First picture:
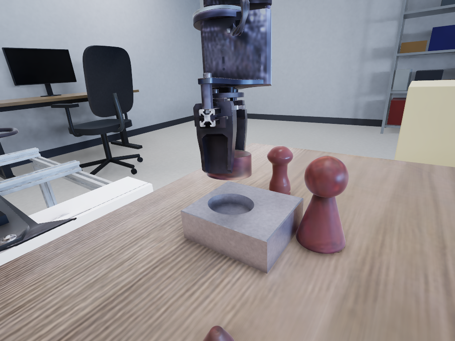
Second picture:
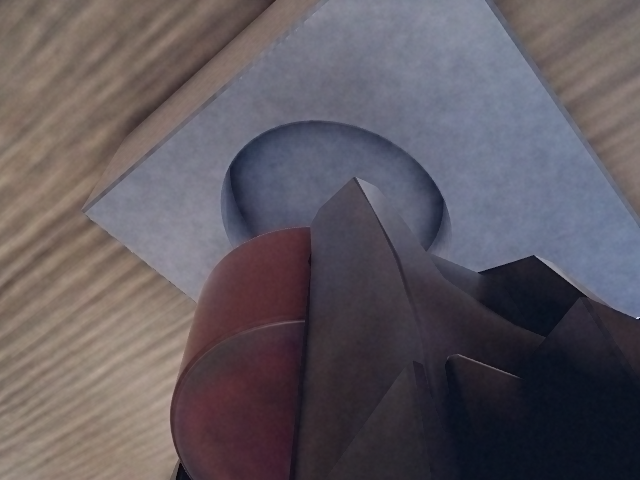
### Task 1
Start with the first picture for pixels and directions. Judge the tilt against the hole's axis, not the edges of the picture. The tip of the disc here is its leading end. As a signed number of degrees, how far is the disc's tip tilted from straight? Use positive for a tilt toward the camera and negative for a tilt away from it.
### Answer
+6°

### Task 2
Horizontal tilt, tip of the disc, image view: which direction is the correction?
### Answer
Right
